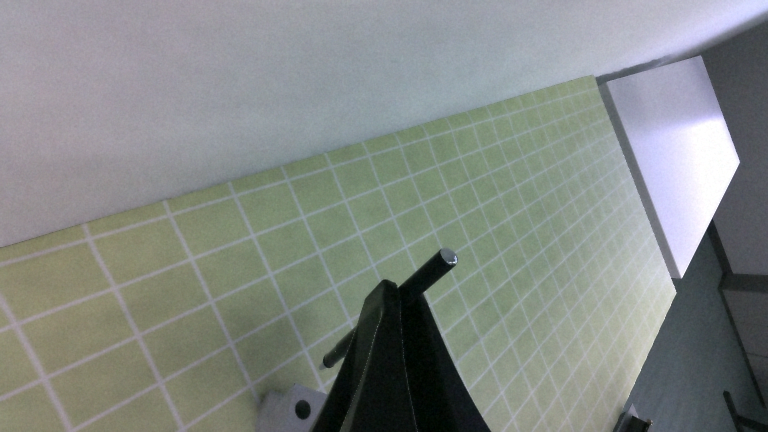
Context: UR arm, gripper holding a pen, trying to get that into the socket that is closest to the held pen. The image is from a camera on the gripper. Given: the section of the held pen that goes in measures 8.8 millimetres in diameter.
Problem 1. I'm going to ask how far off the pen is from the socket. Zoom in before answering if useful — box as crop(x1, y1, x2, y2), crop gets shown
crop(250, 302, 380, 432)
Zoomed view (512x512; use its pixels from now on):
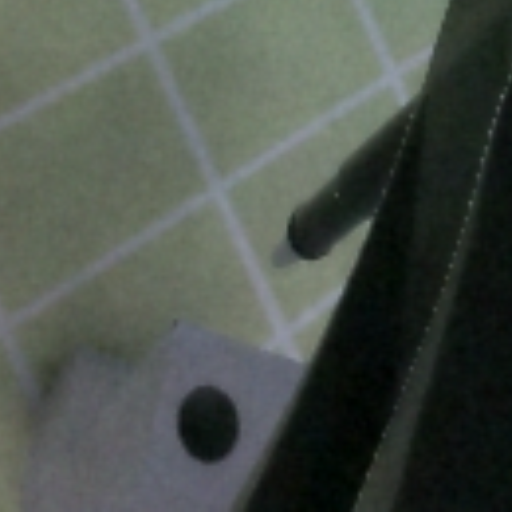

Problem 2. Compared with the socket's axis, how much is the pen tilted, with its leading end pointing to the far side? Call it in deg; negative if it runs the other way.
24

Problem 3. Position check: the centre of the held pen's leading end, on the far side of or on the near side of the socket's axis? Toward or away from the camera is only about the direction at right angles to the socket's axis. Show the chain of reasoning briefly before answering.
Leading end at (278, 259), socket at (208, 423)
Gap along the axis ≈ 19.6 mm
Pushed straight in, it lands at (218, 336)
Its miss has a component of 65.2 px to the far side
Scale that way ≈ 5.71 px/mm
Offset = 65.2 / 5.71 = 11.4 mm
Answer: far side

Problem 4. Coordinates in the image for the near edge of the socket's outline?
(188, 450)

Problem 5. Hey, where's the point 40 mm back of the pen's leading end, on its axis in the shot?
(373, 176)

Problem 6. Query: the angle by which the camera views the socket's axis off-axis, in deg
41°

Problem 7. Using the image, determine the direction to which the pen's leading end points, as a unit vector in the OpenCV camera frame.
[-0.51, 0.68, 0.53]

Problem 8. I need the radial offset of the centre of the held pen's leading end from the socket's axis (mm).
13.8 mm
